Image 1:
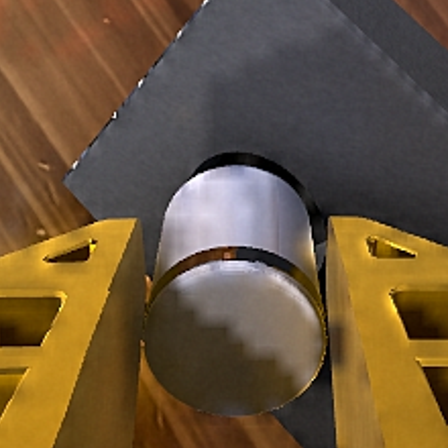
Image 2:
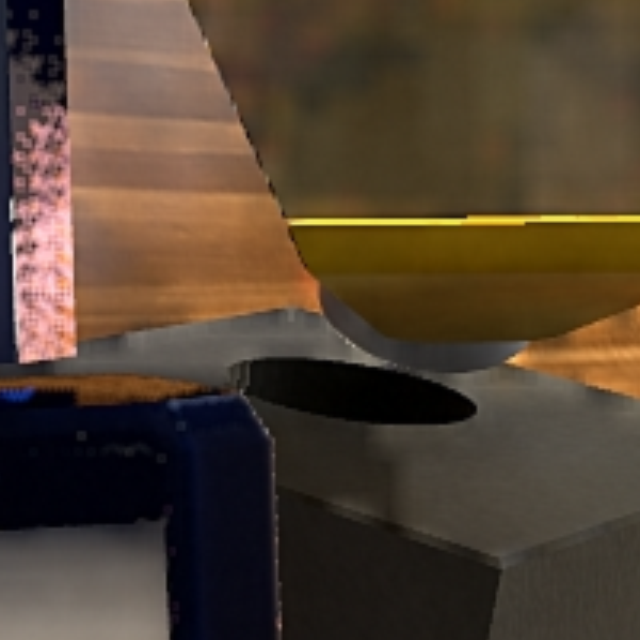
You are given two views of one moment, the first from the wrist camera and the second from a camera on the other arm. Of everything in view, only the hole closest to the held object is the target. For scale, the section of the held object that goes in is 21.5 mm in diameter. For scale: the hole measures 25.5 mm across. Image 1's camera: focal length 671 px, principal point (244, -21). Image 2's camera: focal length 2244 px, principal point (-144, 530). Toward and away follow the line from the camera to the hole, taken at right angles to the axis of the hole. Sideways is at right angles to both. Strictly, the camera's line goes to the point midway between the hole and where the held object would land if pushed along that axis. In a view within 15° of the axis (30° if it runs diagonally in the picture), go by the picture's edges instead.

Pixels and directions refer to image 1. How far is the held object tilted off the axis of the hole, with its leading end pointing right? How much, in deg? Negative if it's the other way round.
-22

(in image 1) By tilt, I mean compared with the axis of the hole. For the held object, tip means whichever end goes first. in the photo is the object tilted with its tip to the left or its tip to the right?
left

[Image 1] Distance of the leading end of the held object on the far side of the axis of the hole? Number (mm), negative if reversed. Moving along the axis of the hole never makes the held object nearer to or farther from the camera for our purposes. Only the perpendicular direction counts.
-5.9
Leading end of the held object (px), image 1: (236, 227)
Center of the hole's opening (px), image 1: (252, 223)
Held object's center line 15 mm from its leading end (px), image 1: (235, 302)
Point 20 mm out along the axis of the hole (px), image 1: (192, 303)
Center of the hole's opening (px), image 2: (349, 389)
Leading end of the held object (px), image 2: (425, 308)
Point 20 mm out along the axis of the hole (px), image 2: (382, 194)
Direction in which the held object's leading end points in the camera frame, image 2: [-0.02, 0.73, 0.68]
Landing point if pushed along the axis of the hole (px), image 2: (409, 401)
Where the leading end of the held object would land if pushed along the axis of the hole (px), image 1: (262, 194)

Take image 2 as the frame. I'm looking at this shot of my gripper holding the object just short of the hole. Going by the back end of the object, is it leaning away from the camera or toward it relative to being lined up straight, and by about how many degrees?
Toward the camera, 25°
